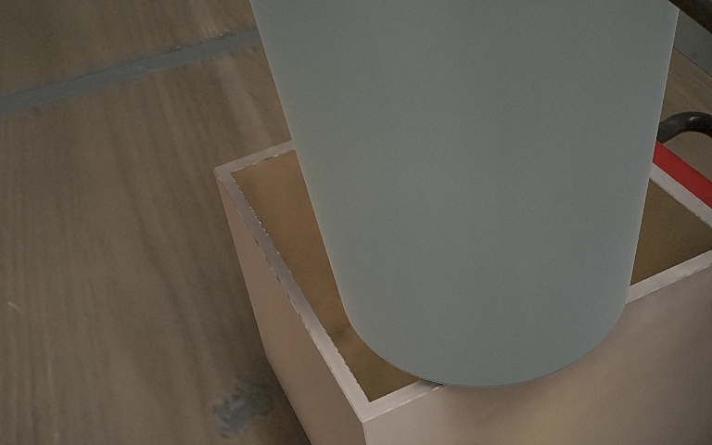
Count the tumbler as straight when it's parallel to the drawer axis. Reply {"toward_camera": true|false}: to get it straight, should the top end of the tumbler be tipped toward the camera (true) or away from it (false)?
{"toward_camera": false}

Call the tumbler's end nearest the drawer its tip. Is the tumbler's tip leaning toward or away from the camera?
It's leaning away from the camera.

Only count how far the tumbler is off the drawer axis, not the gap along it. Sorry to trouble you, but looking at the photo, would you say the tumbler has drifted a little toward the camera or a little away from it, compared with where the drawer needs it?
toward

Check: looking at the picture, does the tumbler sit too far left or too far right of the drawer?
Too far right

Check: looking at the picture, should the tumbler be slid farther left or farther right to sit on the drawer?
Farther left
